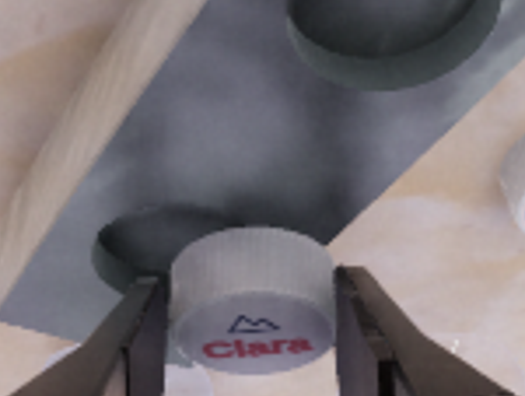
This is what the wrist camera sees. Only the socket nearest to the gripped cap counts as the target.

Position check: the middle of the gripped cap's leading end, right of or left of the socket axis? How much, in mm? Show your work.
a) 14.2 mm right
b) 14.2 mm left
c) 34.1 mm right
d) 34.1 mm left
Leading end at [253, 277], socket at [175, 258]
Gap along the axis ≈ 4.1 mm
Pushed straight in, it lands at [252, 259]
Its miss has a component of 76.4 px right
Scale that way ≈ 5.38 px/mm
Offset = 76.4 / 5.38 = 14.2 mm
Answer: a
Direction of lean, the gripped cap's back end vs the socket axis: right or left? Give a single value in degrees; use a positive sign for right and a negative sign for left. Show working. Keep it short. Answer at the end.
Leading end at [253, 277]
10 mm back along its center line: [255, 324]
If it were straight, that would be at [258, 324]
The difference has a component of 3.7 px left
At about 5.64 px/mm, that's 3.7 / 5.64 = 0.7 mm
Its back end leans asin(0.7 / 10) = 4° that way, so its leading end points right
Answer: -4
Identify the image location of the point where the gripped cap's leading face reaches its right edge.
[336, 275]
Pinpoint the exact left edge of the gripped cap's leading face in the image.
[171, 279]
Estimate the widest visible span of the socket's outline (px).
168
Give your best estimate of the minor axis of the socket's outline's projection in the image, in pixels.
100
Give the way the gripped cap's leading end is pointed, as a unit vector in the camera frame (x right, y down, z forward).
[-0.02, -0.75, 0.66]
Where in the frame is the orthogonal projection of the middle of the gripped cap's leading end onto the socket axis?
[176, 276]
